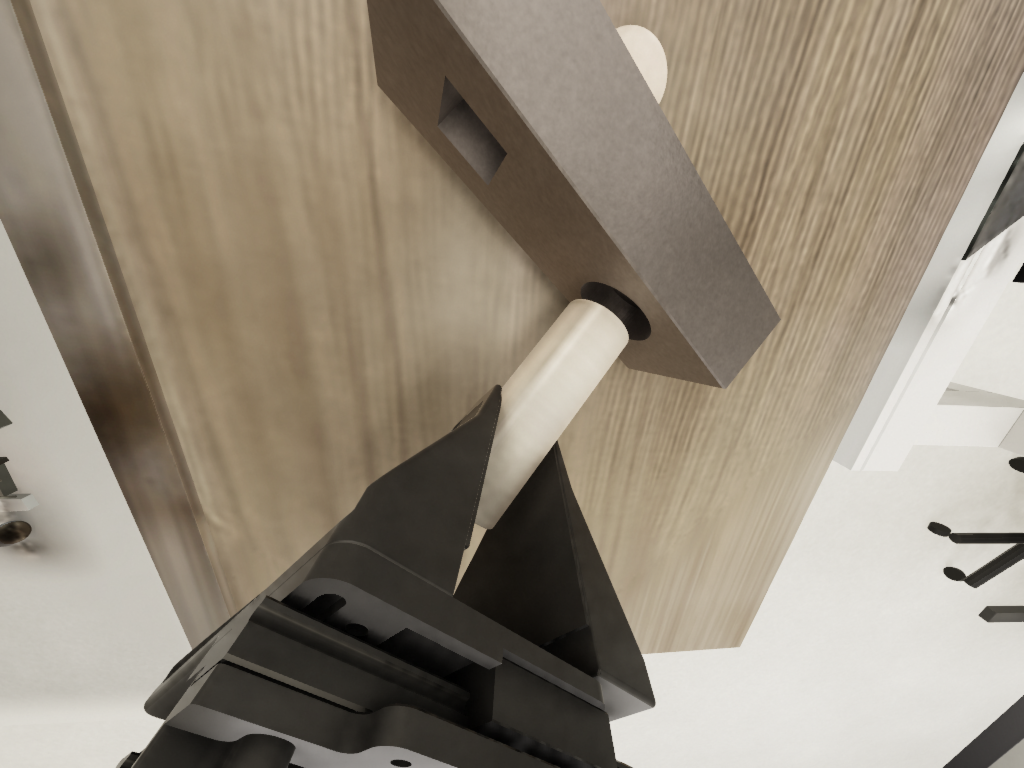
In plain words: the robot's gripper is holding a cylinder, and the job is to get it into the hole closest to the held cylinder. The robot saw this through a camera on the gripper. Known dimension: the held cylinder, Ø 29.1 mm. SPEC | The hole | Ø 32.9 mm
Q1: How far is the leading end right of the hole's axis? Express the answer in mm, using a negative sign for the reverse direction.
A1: -2
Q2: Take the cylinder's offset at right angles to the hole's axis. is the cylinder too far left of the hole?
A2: yes
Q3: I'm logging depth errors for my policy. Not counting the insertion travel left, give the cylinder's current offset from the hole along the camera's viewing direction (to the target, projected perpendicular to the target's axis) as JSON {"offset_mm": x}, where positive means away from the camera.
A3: {"offset_mm": 7}
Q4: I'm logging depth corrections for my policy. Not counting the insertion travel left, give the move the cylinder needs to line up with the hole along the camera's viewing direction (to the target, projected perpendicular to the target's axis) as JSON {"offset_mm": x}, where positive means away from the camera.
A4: {"offset_mm": -7}
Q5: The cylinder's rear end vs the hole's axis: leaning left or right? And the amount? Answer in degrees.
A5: 3 deg right
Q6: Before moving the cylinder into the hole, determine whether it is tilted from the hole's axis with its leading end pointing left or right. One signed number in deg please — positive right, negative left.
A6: -3
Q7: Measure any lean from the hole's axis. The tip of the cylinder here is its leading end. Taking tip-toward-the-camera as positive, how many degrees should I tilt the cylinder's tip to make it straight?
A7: 7 degrees
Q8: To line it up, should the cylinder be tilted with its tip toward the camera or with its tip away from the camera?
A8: Tilt it 7° with its tip toward the camera.
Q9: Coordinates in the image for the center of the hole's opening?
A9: (613, 312)
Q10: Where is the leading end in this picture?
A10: (597, 324)
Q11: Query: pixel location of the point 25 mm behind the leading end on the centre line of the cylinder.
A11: (562, 369)
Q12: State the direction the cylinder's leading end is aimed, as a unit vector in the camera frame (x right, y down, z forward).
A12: [0.61, -0.77, 0.19]
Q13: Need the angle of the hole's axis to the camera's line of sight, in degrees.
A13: 66
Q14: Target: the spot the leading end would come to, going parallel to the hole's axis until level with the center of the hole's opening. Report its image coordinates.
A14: (604, 315)
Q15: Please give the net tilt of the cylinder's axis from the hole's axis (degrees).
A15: 7
